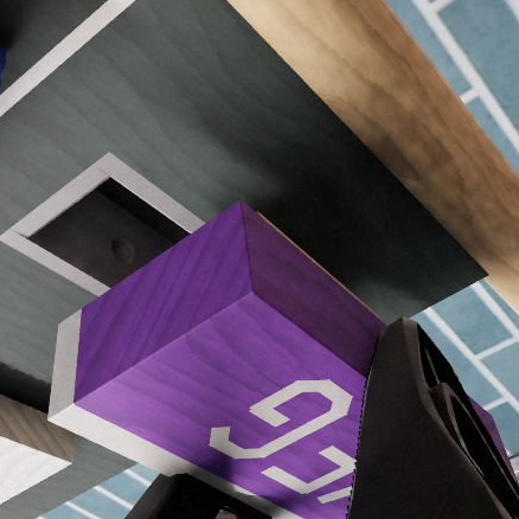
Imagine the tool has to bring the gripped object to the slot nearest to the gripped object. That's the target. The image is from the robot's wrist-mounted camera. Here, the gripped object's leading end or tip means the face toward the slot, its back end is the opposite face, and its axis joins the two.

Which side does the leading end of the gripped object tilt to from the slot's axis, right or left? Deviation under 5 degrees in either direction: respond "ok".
ok

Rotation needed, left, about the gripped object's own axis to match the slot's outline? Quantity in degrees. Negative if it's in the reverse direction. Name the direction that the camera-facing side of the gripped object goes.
1

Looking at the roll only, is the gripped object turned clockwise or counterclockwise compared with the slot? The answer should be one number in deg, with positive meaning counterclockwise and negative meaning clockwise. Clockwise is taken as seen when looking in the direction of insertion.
-1

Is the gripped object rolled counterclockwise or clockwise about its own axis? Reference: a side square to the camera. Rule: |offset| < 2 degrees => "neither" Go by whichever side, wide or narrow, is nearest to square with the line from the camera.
counterclockwise

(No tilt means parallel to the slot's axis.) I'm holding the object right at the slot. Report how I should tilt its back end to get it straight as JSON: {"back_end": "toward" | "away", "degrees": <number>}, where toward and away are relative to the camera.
{"back_end": "away", "degrees": 3}

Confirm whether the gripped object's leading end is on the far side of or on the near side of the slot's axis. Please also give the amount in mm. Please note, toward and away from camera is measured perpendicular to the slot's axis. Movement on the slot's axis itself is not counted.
far side, 1 mm
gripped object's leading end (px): [287, 285]
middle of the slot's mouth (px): [156, 265]
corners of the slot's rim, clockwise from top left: [29, 238], [111, 177], [267, 289], [192, 334]
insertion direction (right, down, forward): [-0.13, -0.70, 0.70]
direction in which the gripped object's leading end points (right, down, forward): [-0.13, -0.67, 0.73]
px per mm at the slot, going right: 5.4

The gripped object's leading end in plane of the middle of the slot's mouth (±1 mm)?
no
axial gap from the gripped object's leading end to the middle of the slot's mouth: 8 mm
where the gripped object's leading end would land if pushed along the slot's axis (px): [281, 255]
